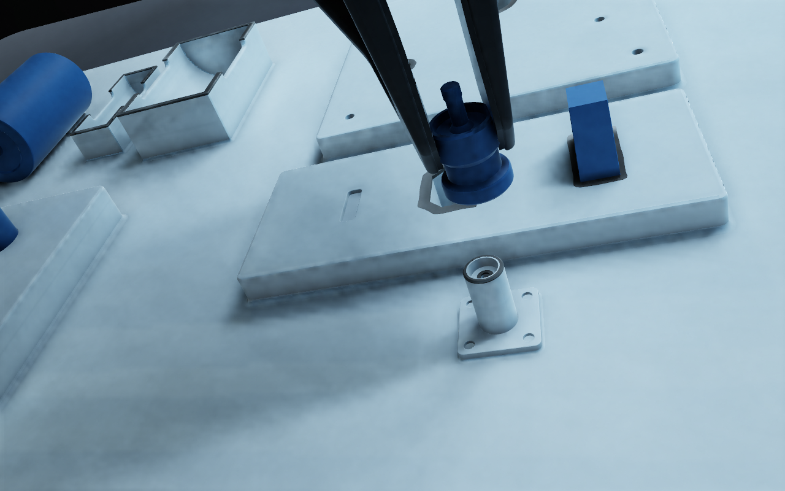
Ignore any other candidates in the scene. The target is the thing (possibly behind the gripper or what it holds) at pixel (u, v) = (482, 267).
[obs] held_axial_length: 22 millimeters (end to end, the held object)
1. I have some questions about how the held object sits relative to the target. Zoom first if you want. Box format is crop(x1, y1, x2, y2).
crop(320, 40, 590, 310)
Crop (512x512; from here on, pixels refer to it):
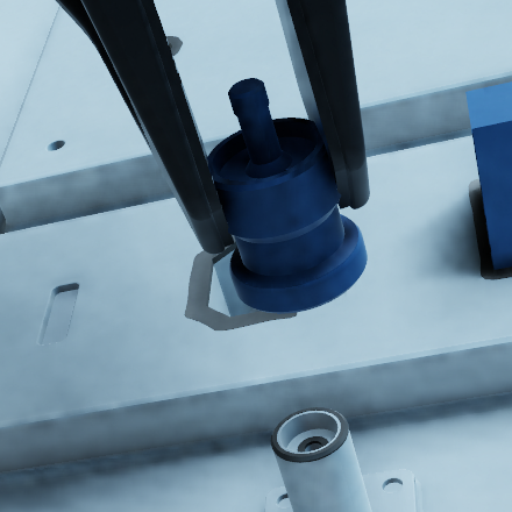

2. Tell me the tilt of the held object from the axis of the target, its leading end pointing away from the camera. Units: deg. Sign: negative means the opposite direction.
0

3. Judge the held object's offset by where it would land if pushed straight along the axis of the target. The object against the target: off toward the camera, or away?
away

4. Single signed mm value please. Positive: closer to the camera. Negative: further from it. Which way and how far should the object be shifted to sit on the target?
4
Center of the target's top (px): (308, 431)
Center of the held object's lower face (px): (301, 274)
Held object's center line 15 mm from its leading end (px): (263, 147)
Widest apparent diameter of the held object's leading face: 136 px
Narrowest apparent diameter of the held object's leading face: 74 px
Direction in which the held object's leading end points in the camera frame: [0.31, 0.75, 0.58]
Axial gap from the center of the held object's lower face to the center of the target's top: 16 mm
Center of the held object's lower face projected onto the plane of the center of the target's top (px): (336, 396)
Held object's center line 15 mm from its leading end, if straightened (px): (265, 146)
